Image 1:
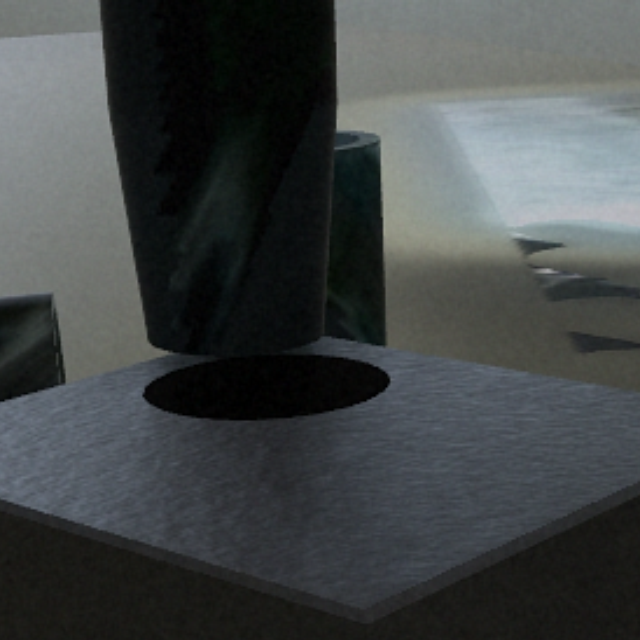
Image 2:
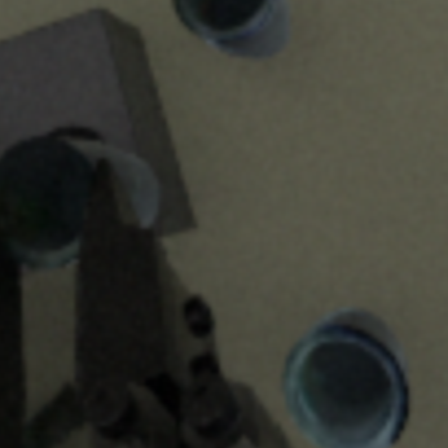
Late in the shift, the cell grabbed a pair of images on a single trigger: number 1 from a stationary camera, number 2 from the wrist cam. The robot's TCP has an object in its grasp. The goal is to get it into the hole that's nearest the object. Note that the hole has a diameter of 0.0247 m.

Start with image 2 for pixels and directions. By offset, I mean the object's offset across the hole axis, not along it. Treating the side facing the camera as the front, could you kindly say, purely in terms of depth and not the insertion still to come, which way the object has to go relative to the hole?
Toward the back
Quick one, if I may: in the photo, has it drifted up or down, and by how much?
Down, 3.9 mm
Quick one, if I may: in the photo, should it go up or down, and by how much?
Up, 3.9 mm
